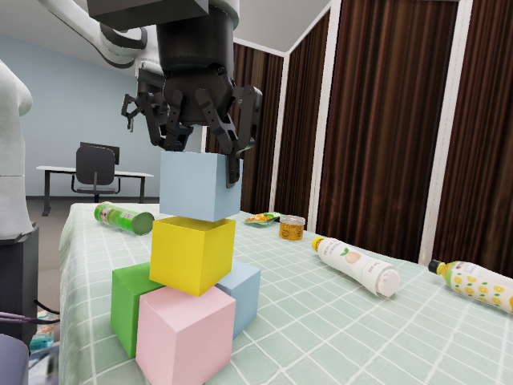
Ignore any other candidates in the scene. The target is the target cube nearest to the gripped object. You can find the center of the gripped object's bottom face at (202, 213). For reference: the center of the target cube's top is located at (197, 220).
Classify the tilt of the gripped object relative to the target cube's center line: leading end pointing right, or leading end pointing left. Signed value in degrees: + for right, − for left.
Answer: 1.4
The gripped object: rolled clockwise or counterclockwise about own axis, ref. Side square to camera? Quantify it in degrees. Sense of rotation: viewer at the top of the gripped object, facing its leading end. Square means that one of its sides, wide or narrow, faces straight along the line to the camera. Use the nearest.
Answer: clockwise, 31.8°
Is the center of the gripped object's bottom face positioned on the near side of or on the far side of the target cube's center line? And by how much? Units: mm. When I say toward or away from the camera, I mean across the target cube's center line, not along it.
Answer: Unclear from this view: somewhere between 16.0 mm to the near side and 7.0 mm to the far side. A closer look or another angle would help.
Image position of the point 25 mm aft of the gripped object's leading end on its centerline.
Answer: (203, 193)
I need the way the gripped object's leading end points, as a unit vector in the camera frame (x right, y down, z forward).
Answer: [-0.07, 0.99, 0.08]
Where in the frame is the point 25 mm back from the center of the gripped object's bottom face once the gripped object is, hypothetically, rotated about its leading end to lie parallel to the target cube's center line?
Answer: (204, 193)
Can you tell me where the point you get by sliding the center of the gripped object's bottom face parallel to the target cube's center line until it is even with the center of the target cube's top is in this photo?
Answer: (202, 220)
